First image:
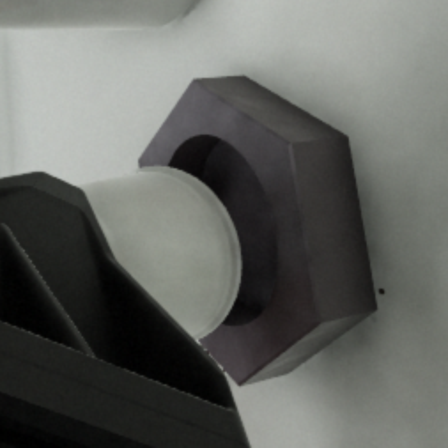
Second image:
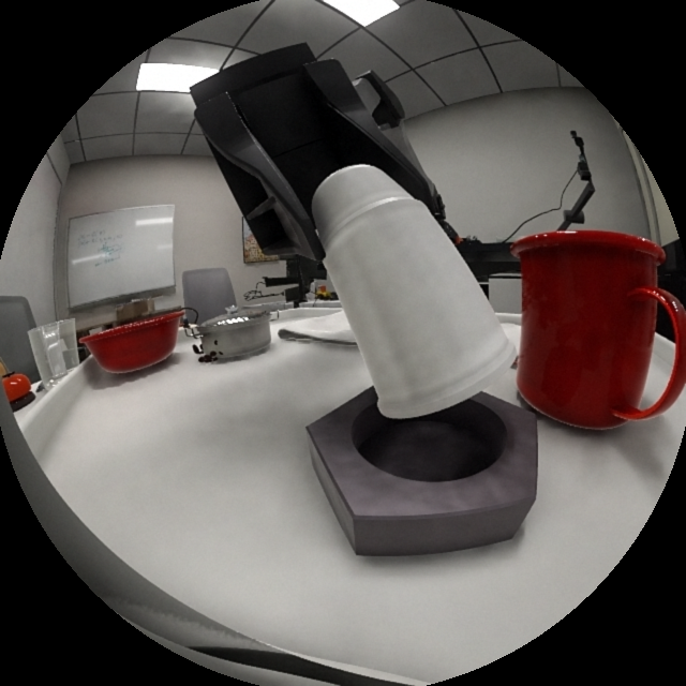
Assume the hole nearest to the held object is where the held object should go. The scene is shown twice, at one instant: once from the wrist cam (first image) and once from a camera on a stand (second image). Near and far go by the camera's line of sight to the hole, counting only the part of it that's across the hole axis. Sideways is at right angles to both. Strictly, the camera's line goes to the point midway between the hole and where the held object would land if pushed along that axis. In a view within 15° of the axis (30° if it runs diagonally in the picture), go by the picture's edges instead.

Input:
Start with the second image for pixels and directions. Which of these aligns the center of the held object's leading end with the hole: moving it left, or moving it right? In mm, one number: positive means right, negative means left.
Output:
-4.3
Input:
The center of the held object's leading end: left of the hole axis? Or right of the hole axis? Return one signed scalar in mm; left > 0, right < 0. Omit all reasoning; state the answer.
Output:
-4.3
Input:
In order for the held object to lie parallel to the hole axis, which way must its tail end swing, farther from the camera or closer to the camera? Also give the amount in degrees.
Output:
5 degrees closer
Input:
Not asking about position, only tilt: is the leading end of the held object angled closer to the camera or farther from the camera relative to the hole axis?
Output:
closer
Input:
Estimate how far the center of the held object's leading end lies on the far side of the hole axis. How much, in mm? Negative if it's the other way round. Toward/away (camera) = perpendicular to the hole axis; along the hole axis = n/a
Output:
3.4
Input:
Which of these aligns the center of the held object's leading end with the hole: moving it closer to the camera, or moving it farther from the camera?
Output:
closer
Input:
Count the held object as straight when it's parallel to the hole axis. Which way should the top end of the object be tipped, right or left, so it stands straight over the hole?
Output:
It should be tipped right.
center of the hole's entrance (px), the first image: x=213, y=228
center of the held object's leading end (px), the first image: x=163, y=252
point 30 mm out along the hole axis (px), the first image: x=117, y=244
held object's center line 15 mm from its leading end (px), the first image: x=131, y=259
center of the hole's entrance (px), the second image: x=430, y=425
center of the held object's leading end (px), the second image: x=447, y=379
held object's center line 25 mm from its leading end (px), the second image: x=413, y=304
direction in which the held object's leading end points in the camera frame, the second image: [0.43, 0.90, -0.05]
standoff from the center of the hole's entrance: 14.9 mm
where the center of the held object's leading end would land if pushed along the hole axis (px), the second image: x=443, y=420
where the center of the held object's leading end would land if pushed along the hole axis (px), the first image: x=209, y=244
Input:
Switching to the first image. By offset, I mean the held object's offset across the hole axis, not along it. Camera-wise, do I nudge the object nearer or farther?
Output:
nearer
